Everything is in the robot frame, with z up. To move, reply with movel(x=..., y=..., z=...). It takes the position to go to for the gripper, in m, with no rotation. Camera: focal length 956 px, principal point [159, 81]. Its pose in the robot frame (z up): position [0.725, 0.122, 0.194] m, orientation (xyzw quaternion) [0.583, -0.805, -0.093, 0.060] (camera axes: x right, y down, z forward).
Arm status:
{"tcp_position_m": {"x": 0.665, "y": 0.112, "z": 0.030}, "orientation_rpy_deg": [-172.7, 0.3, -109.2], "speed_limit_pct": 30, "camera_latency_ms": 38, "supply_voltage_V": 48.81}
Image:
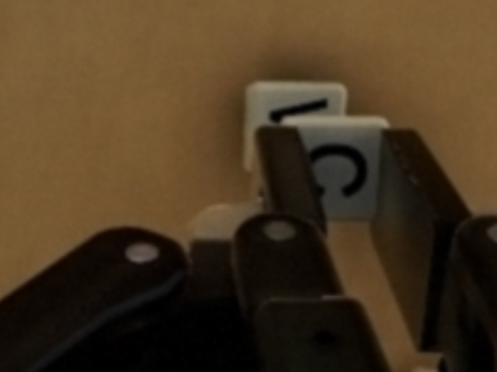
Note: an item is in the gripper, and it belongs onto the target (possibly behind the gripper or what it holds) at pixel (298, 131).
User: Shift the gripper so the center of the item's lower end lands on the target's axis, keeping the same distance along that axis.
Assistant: movel(x=0.666, y=0.115, z=0.030)
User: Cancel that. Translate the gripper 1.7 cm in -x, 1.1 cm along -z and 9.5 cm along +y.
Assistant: movel(x=0.648, y=0.207, z=0.019)
